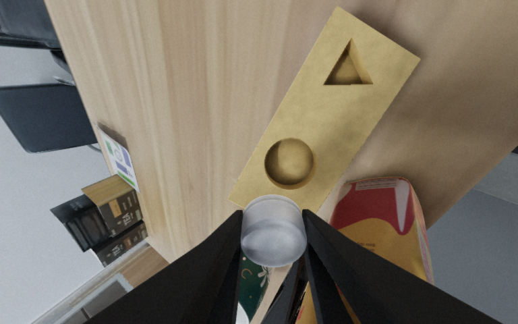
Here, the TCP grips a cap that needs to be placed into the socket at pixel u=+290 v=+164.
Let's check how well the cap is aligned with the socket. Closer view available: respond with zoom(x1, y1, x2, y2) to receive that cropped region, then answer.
zoom(160, 110, 350, 300)
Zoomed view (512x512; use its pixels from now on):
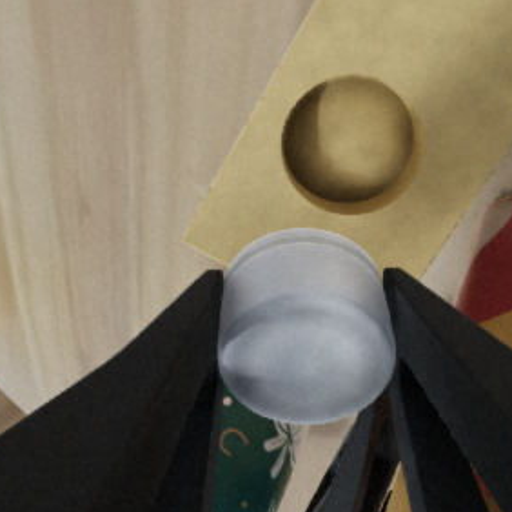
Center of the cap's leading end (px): [302, 296]
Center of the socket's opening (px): [351, 147]
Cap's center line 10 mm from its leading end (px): [304, 336]
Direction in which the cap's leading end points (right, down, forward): [0.02, -0.40, 0.92]
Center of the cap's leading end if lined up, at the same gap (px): [375, 182]
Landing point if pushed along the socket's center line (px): [297, 234]

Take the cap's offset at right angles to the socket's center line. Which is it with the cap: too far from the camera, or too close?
Too far from the camera, 18 mm.

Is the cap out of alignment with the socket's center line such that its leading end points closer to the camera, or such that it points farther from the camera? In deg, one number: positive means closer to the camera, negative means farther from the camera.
13
